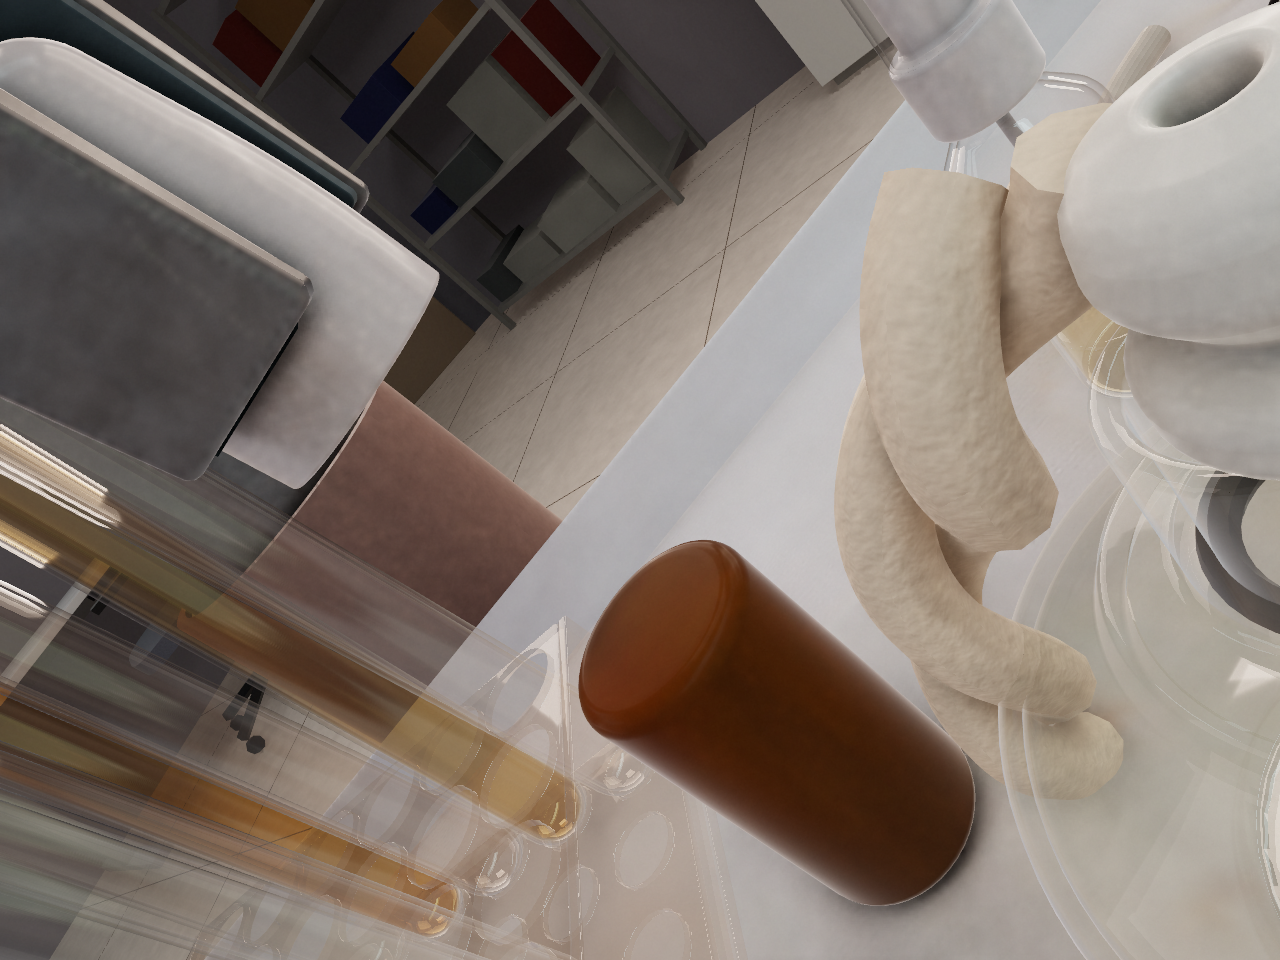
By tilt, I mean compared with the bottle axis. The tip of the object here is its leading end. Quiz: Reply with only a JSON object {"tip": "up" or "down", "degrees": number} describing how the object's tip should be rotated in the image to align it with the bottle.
{"tip": "down", "degrees": 6}

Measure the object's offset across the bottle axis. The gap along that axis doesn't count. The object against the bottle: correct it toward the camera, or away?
away

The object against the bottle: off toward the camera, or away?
toward the camera

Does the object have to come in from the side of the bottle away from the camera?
No

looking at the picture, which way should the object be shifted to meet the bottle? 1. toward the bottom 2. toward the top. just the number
1

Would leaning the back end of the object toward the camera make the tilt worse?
No

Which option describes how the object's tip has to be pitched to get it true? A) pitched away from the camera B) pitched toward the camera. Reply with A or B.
A

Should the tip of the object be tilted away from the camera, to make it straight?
Yes
